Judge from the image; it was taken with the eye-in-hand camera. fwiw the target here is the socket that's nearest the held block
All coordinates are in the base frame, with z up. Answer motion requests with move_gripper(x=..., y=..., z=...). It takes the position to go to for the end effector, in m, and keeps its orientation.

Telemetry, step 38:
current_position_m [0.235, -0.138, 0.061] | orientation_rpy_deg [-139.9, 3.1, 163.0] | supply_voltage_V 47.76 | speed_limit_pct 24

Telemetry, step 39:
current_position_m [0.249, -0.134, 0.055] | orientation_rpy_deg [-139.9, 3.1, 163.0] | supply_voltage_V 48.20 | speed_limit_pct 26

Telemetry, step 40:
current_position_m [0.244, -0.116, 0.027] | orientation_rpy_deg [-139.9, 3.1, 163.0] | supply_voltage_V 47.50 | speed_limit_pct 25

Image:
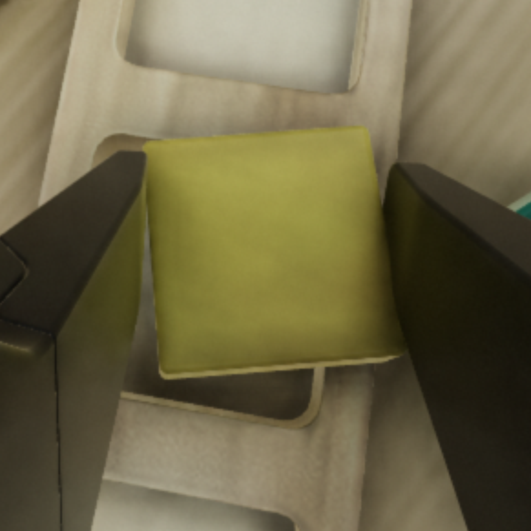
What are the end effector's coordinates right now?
[0.244, -0.116, 0.027]
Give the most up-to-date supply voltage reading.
47.50 V
